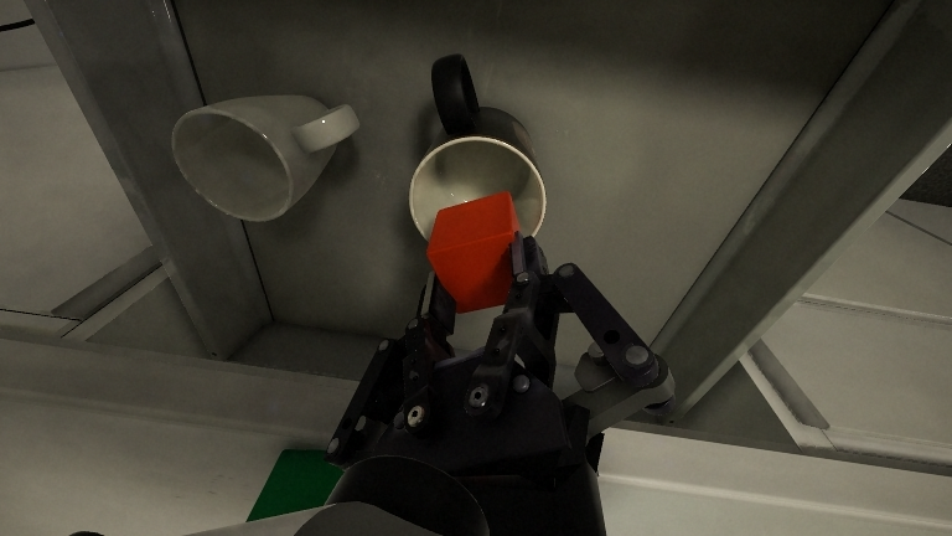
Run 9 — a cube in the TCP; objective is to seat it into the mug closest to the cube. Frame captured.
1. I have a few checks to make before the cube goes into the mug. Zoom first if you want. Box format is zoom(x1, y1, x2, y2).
zoom(330, 90, 590, 350)
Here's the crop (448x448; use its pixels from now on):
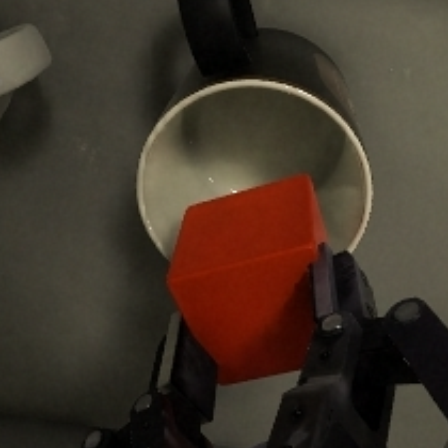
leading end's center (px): (265, 243)
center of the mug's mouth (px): (252, 202)
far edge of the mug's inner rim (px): (242, 293)
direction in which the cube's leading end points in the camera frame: [0.04, -0.62, 0.79]
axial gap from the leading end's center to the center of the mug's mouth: 1.7 mm
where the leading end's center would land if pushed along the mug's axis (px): (265, 241)
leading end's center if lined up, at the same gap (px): (252, 204)
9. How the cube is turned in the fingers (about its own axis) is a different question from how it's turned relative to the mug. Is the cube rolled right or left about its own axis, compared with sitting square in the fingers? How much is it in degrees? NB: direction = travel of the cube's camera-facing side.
right, 14°
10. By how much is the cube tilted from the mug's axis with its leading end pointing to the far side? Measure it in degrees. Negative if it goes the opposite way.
-1
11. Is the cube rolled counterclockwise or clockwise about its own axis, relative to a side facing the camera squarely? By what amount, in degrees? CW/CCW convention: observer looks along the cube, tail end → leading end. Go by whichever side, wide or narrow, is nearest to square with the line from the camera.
counterclockwise, 19°
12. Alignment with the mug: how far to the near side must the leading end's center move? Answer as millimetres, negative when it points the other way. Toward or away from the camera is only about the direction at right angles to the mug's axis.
16.3
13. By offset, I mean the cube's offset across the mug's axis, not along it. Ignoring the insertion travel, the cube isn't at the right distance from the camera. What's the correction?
Bring it closer to the camera.
